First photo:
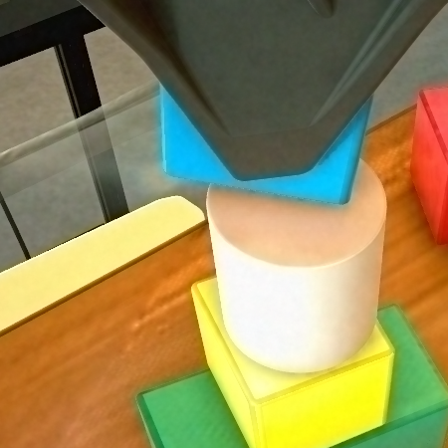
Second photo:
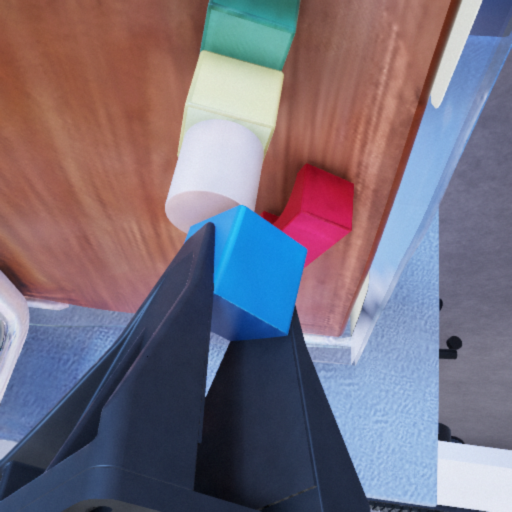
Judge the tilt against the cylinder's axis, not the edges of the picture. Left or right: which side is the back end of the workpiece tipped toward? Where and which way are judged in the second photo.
Left
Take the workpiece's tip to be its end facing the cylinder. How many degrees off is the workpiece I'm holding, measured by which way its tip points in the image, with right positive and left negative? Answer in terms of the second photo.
6°
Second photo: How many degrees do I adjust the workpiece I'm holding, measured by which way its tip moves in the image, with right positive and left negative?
-6°
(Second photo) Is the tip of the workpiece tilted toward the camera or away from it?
toward
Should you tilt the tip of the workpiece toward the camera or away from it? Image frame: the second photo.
away
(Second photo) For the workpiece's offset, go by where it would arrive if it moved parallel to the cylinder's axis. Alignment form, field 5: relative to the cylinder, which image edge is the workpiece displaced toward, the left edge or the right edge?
Right edge
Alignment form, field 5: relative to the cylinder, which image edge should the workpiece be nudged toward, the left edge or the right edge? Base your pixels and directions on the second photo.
Left edge
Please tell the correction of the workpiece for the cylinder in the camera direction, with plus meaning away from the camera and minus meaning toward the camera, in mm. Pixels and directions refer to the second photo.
-1.8 mm
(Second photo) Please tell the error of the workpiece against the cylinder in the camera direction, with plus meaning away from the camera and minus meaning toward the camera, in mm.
+1.8 mm
